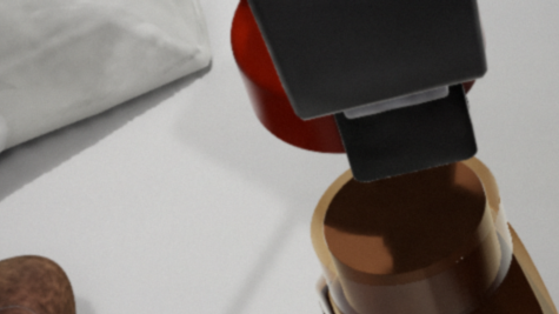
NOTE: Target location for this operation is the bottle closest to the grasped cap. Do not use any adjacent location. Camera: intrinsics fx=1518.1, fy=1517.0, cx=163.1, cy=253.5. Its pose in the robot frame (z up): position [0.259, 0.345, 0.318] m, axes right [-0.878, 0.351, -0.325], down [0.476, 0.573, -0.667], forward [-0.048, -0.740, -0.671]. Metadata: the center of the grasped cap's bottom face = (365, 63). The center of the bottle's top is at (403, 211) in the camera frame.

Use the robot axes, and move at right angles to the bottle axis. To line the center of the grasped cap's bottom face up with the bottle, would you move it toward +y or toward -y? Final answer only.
+y

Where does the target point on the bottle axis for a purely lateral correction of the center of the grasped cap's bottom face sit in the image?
(359, 77)

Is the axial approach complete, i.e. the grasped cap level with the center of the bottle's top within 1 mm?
No

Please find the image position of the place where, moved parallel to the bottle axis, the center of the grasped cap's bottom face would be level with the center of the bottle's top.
(407, 198)

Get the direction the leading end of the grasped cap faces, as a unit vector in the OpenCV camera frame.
[0.31, 0.61, 0.73]

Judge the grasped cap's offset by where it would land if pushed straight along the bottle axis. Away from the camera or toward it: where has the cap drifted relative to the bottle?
Away from it

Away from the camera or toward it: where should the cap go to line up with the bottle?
Toward it

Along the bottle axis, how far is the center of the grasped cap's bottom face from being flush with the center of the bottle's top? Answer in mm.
36 mm

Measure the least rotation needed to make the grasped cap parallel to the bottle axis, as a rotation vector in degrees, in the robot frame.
[4, -1, 0]

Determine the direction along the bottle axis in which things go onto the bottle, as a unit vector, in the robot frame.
[0.00, 0.00, -1.00]

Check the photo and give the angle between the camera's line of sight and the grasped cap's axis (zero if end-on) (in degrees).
47°

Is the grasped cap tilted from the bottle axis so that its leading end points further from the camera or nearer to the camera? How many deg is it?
Further, 5°

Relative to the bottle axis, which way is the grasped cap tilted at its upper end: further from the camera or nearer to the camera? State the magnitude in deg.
Nearer, 5°

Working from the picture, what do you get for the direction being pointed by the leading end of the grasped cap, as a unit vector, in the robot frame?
[-0.02, -0.08, -1.00]

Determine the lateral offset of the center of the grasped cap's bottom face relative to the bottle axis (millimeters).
4 mm
